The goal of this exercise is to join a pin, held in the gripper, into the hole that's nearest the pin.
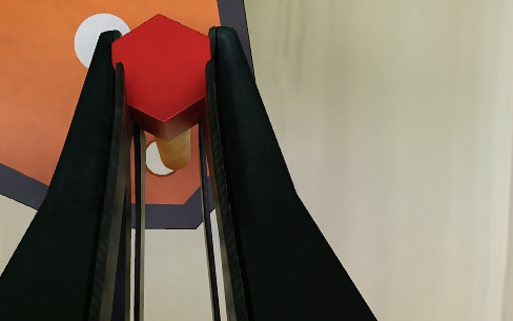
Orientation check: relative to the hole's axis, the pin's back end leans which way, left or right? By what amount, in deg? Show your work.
Leading end at (175, 156)
50 mm back along its center line: (168, 114)
If it were straight, that would be at (176, 163)
The difference has a component of 7.2 px left
At about 5.15 px/mm, that's 7.2 / 5.15 = 1.4 mm
Its back end leans asin(1.4 / 50) = 2° that way, so its leading end points right
=> Left, 2°
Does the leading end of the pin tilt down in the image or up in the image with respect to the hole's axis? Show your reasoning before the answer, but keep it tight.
Leading end at (175, 156)
50 mm back along its center line: (168, 114)
If it were straight, that would be at (176, 163)
The difference has a component of 49.6 px up in the image
At about 5.14 px/mm, that's 49.6 / 5.14 = 9.6 mm
Its back end leans asin(9.6 / 50) = 11° that way, so its leading end points down in the image
=> Down
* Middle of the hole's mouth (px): (161, 157)
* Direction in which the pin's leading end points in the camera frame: [0.09, 0.18, 0.98]
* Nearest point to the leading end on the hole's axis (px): (161, 158)
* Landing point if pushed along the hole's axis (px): (175, 155)
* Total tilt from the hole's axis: 11°
